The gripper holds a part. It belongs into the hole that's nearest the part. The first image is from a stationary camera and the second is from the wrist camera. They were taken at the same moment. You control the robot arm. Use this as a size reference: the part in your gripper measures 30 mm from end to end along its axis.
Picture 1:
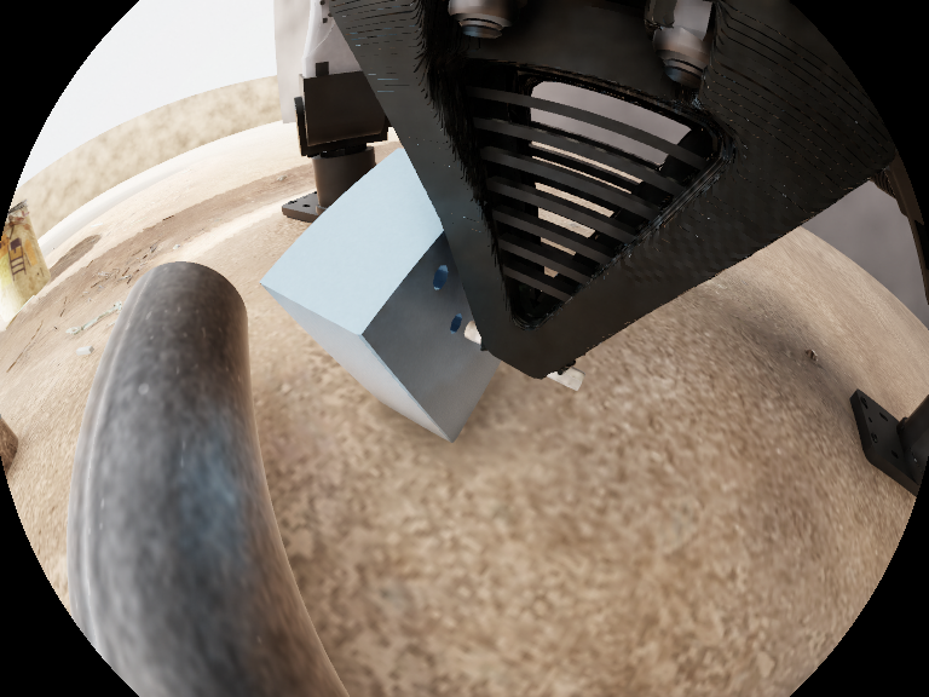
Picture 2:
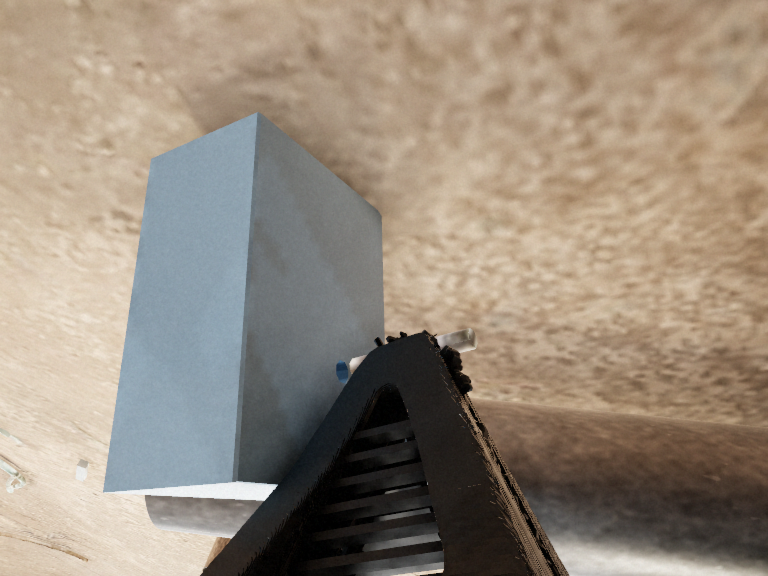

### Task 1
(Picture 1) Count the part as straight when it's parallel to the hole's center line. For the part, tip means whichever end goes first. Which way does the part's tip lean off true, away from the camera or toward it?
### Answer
Toward

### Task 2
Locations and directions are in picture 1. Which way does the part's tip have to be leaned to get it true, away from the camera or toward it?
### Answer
Away

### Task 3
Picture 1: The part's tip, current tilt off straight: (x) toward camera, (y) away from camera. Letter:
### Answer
x

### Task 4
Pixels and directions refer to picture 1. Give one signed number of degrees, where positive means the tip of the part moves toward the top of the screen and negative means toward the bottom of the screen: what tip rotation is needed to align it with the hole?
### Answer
-3

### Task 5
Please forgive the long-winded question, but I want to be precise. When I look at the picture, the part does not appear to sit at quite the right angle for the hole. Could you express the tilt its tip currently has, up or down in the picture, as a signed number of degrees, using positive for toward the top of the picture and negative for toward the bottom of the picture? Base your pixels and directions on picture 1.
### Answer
+3°

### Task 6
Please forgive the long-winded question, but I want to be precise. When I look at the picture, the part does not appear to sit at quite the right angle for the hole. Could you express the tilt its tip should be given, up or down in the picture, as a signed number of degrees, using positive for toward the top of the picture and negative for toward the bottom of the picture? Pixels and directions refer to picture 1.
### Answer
-3°
